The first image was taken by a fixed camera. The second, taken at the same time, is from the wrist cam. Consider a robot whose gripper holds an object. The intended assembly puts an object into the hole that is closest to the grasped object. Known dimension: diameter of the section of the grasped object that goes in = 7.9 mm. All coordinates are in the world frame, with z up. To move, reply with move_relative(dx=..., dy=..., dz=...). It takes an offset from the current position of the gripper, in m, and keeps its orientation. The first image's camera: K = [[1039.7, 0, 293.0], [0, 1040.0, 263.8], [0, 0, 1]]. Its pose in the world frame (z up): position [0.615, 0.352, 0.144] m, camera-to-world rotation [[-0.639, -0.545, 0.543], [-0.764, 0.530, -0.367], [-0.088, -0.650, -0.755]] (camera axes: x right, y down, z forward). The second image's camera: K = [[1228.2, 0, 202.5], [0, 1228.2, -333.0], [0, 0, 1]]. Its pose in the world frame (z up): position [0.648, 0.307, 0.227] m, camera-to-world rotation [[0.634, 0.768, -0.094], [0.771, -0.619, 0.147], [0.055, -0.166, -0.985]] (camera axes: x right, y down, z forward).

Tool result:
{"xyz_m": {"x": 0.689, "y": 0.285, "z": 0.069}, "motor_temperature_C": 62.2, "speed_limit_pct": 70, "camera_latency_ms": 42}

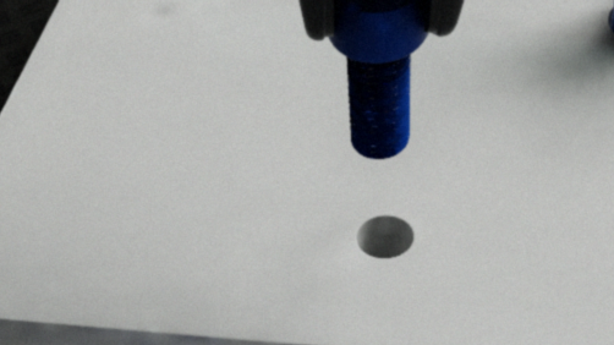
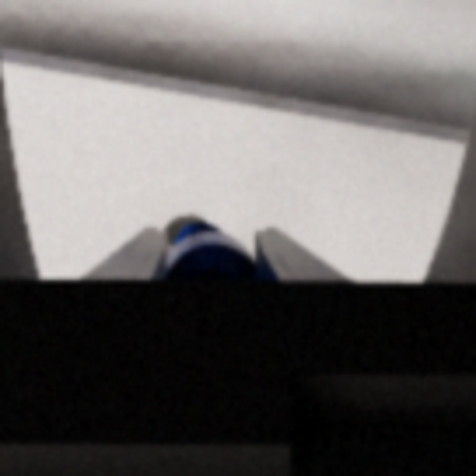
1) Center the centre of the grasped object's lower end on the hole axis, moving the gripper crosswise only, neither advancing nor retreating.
move_relative(dx=0.005, dy=-0.005, dz=0.000)
